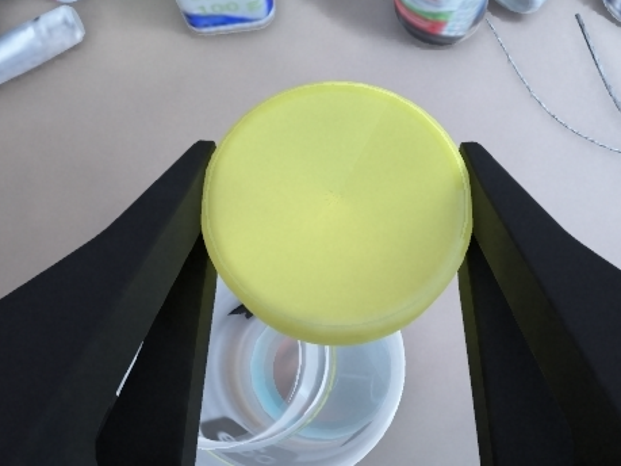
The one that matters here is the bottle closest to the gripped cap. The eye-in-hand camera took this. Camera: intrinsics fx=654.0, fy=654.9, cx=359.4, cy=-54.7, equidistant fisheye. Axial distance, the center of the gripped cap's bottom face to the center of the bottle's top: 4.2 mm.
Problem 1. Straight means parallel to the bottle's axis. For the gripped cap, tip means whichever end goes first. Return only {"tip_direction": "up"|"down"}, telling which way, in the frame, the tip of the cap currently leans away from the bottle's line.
{"tip_direction": "down"}

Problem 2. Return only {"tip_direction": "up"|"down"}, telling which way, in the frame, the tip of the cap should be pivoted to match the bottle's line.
{"tip_direction": "up"}

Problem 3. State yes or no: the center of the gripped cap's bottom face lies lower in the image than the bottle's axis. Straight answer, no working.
no

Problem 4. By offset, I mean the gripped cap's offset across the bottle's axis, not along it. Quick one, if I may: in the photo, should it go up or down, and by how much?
Down, 22.2 mm

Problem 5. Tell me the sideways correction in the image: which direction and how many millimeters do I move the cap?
Left, 23.7 mm

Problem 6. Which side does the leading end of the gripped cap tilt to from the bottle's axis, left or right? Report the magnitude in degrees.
left, 5 degrees

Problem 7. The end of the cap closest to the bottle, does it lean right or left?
It leans left.

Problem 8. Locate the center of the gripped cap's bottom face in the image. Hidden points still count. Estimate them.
(337, 228)

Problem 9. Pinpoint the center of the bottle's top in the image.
(201, 348)

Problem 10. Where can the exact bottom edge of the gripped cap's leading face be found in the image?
(335, 346)

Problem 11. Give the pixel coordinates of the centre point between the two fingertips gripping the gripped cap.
(337, 169)

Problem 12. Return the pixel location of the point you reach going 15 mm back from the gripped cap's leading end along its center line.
(336, 203)

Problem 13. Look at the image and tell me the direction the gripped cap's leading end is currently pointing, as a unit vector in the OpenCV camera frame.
[-0.03, 0.64, 0.77]

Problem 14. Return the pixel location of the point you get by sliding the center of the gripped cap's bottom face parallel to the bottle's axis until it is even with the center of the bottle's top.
(339, 233)

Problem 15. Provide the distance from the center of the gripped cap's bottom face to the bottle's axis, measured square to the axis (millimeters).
32.5 mm
